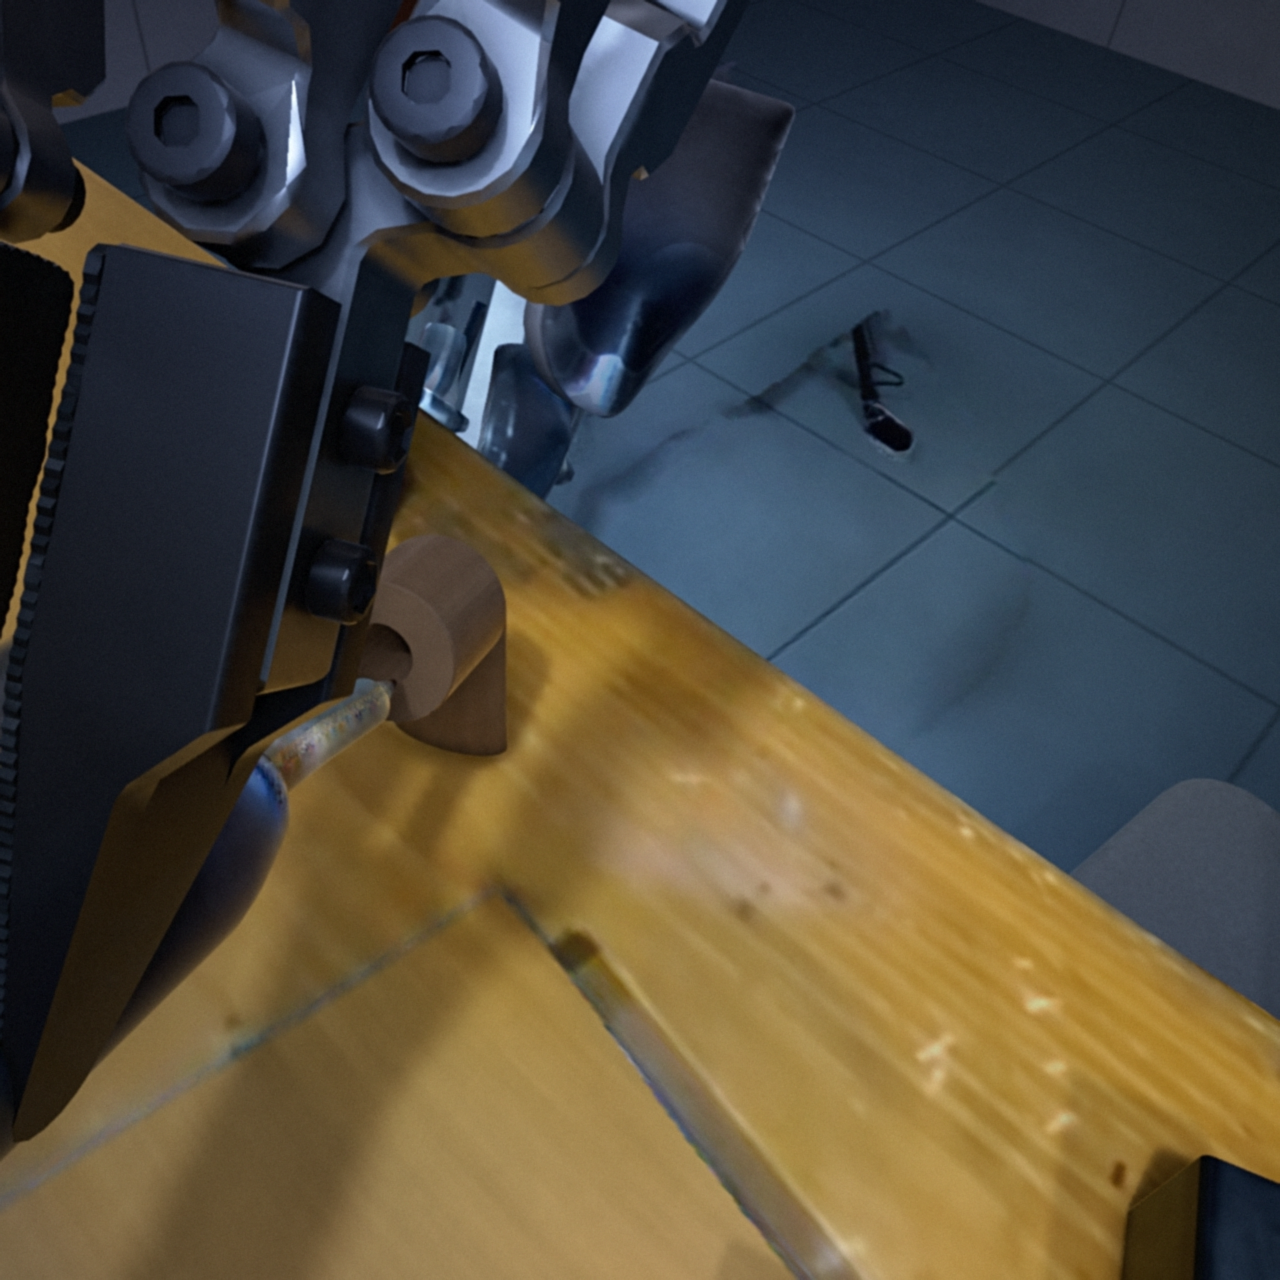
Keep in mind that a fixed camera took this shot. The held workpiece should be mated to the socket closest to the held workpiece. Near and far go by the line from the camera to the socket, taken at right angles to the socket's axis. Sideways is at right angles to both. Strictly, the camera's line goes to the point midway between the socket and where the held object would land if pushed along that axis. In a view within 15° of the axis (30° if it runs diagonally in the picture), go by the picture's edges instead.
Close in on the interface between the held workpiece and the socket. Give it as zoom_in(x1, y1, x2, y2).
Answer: zoom_in(270, 580, 500, 810)
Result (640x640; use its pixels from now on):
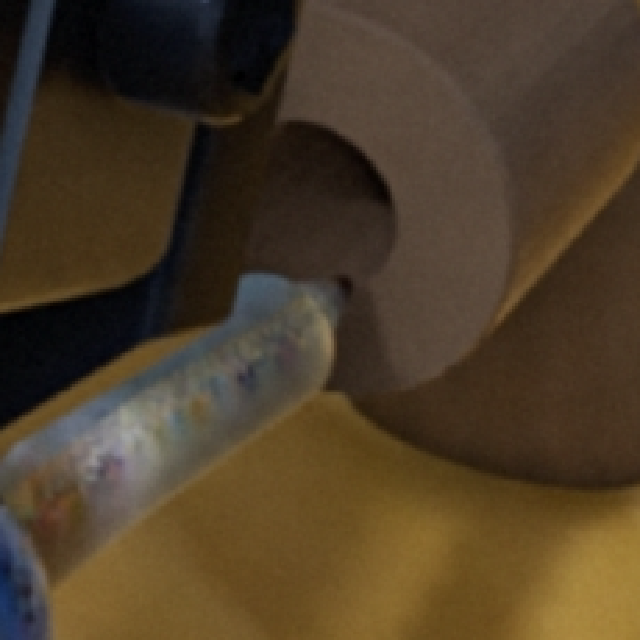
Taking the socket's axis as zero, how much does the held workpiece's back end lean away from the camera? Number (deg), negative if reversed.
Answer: -7
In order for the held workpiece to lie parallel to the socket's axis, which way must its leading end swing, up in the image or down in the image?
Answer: Up
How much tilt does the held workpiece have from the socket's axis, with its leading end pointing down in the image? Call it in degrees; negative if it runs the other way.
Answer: +3
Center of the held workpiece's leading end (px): [344, 283]
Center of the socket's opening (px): [312, 206]
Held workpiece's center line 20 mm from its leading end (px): [165, 427]
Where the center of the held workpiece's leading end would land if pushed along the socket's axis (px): [363, 265]
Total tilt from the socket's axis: 7°
